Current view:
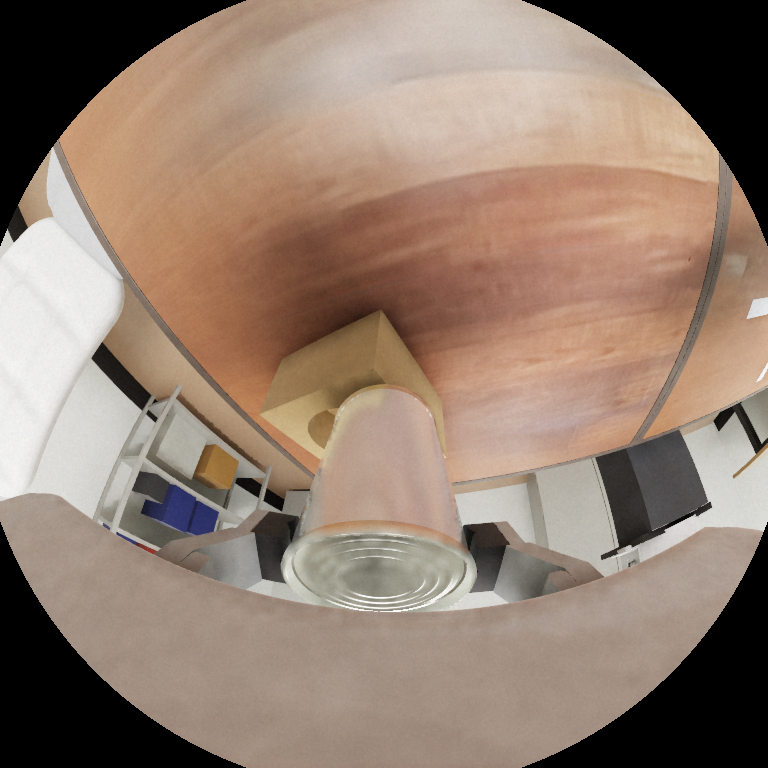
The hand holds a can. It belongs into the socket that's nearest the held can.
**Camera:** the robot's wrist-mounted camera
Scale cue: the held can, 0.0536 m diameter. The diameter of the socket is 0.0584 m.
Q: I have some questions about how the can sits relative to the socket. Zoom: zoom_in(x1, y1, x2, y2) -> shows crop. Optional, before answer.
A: zoom_in(90, 220, 560, 690)
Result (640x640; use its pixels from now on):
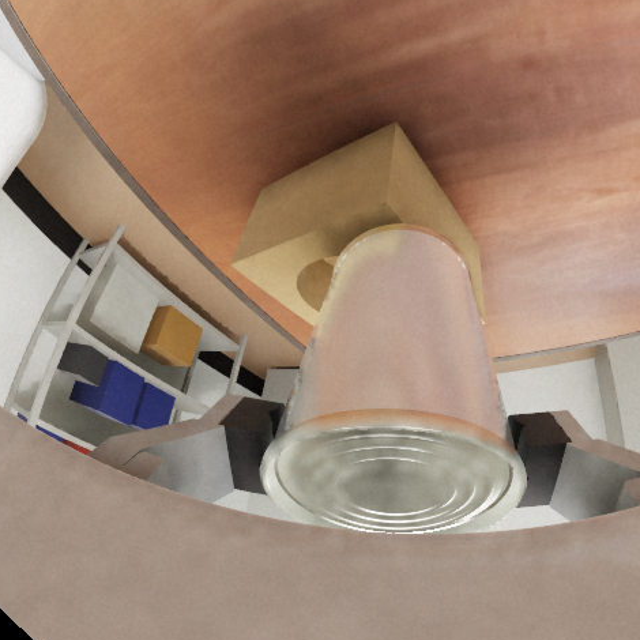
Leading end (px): [401, 288]
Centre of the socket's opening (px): [358, 295]
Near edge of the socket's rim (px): [360, 256]
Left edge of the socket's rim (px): [296, 287]
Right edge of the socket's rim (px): [422, 301]
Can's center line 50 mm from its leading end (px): [397, 379]
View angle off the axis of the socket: 58.6°
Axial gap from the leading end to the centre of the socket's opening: 12 mm
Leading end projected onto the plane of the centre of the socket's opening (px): [403, 263]
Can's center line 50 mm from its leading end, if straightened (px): [392, 417]
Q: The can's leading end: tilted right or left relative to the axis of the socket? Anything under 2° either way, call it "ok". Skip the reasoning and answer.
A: ok
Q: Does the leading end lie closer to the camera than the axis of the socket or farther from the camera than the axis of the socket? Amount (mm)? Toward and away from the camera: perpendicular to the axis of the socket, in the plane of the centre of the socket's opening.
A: Closer, 28 mm
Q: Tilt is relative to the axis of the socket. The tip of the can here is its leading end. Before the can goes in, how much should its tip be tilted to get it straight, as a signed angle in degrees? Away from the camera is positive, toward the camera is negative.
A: -27.0°
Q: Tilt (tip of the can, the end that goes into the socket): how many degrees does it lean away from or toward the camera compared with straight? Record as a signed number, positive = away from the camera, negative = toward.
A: 27.0°
